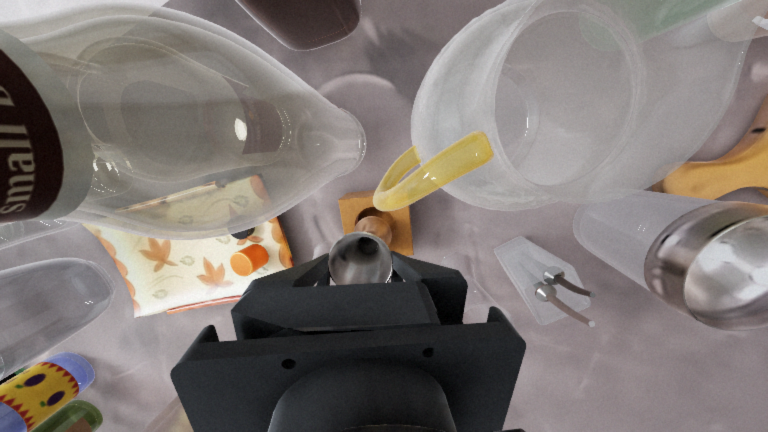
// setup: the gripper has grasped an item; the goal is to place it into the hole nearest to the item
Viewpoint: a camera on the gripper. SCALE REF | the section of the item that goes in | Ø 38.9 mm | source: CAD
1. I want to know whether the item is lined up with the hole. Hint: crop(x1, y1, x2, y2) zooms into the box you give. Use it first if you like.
crop(290, 180, 440, 330)
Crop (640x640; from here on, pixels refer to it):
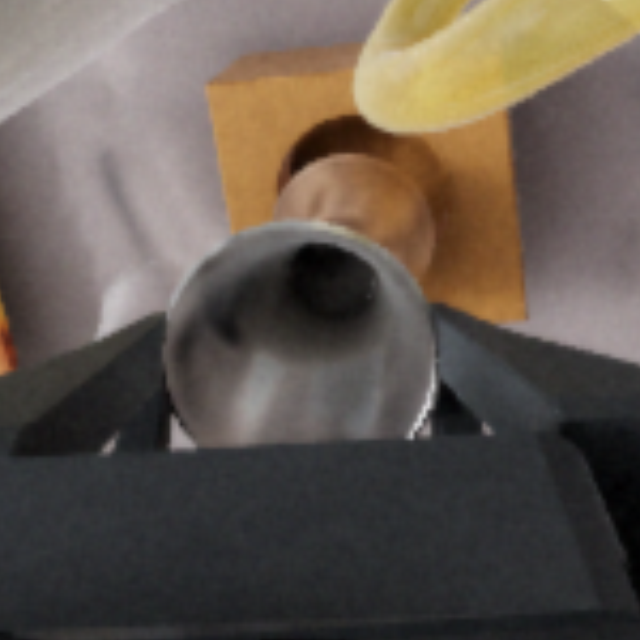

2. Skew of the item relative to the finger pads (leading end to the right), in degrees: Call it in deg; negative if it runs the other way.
8.3

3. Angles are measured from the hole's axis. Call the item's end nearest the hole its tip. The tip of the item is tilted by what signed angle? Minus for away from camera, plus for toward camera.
-8.5°

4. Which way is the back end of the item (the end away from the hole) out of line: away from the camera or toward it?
Toward it

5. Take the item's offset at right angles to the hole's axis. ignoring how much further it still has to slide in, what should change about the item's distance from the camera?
make it closer
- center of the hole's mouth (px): (362, 199)
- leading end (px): (352, 234)
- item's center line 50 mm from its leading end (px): (328, 291)
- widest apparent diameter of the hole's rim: 176 px
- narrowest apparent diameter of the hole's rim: 165 px
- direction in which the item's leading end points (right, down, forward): [0.04, -0.14, 0.99]

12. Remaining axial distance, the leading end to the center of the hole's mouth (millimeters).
Can't tell exactly from this far: probably 1 to 28 mm. A closer look would help.
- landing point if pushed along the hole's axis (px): (357, 220)
